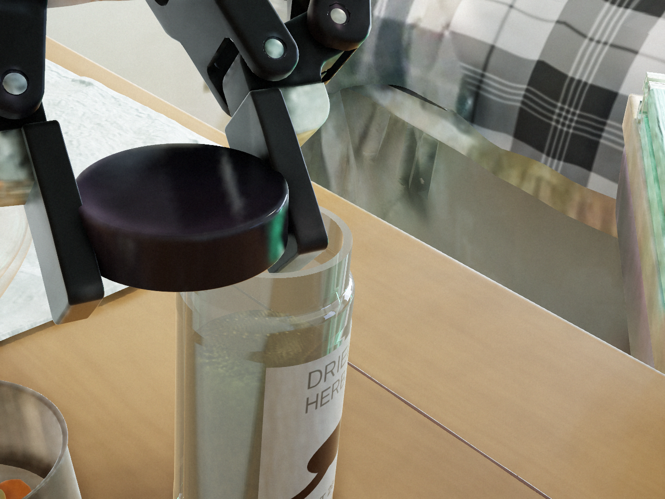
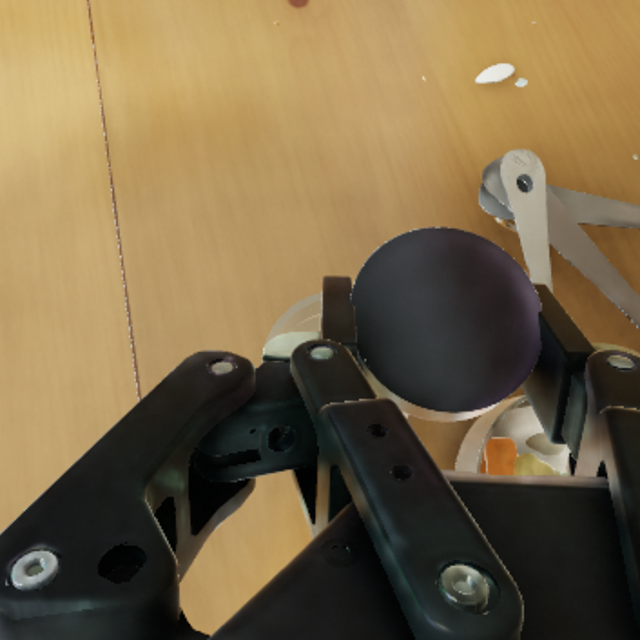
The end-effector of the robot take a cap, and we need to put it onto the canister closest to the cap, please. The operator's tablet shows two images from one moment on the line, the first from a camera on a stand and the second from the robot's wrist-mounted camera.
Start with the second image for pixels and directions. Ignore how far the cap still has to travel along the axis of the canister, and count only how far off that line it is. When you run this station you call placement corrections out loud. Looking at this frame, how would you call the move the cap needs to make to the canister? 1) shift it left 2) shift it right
1
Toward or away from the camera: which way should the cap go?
Toward the camera
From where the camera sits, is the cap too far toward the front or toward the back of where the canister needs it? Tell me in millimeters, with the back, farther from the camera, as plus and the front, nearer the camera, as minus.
+13.0 mm
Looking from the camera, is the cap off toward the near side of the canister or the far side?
Far side
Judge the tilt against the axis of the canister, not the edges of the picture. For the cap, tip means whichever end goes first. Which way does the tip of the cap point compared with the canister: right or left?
Left
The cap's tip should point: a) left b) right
b
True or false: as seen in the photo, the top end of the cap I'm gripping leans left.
False
